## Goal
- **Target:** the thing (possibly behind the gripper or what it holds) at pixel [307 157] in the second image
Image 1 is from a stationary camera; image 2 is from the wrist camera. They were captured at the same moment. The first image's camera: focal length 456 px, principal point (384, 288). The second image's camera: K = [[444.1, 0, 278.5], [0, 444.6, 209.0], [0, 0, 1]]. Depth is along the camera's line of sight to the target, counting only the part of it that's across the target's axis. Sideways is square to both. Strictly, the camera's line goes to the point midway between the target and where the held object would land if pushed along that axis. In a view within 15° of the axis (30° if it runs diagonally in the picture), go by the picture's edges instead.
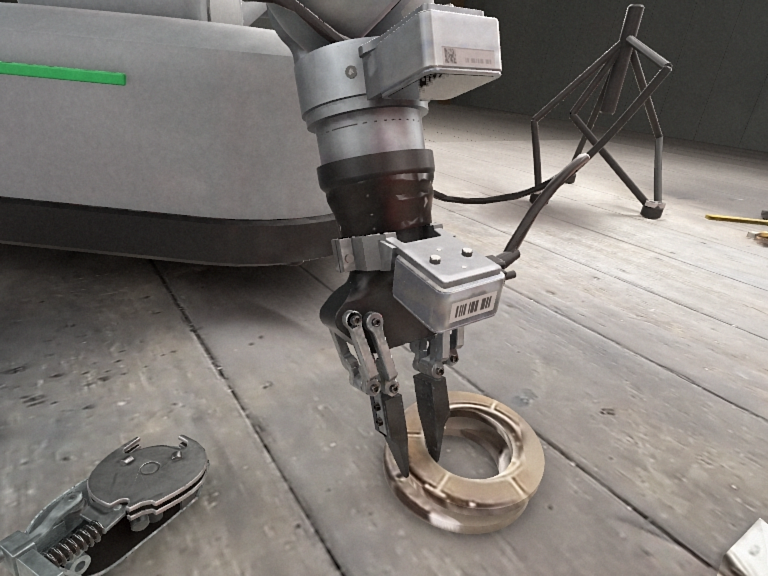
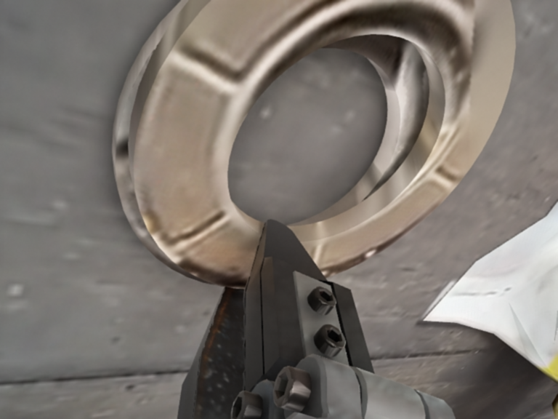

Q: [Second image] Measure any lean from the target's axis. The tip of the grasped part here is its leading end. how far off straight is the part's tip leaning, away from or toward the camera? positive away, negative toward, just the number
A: -3°

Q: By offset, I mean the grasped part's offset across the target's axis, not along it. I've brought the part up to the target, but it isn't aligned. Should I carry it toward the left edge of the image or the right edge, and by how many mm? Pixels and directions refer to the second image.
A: The left edge, 7.7 mm

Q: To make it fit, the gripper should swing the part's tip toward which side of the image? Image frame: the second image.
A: Left

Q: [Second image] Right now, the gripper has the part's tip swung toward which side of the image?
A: Right

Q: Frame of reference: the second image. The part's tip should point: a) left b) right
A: a

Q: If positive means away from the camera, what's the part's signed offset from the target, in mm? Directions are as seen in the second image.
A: -4.0 mm
